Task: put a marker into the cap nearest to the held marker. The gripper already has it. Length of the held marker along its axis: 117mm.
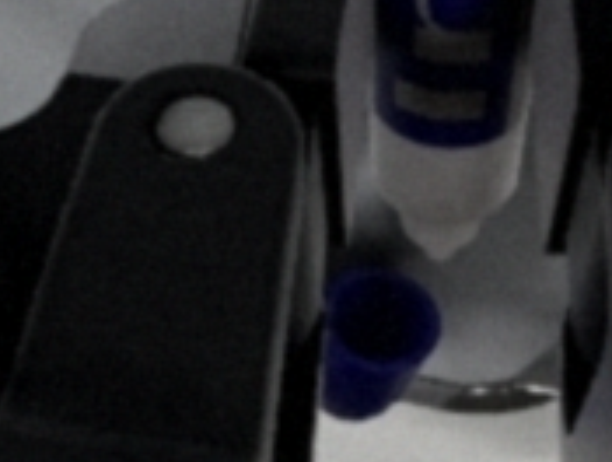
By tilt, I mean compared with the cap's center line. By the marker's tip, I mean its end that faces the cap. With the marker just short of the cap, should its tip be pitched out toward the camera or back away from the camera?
Out toward the camera

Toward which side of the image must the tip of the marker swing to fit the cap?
Left

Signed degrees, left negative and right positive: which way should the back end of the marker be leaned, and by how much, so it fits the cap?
+11.1°

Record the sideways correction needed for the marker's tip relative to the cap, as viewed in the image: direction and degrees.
Left, 11.1°

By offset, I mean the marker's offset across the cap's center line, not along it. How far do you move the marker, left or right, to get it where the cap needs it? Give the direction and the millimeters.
3.2 mm left

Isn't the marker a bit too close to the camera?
No

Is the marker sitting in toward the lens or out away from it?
out
